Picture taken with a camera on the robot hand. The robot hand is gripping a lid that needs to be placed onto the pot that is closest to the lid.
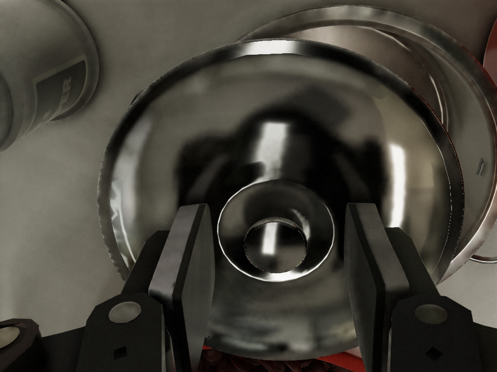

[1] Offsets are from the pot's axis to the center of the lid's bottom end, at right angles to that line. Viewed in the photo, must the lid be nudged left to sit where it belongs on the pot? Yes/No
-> No

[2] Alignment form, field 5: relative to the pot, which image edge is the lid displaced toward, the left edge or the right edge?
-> Left edge

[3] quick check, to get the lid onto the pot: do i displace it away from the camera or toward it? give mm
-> toward the camera, 0.7 mm

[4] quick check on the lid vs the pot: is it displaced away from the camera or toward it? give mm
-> away from the camera, 0.7 mm
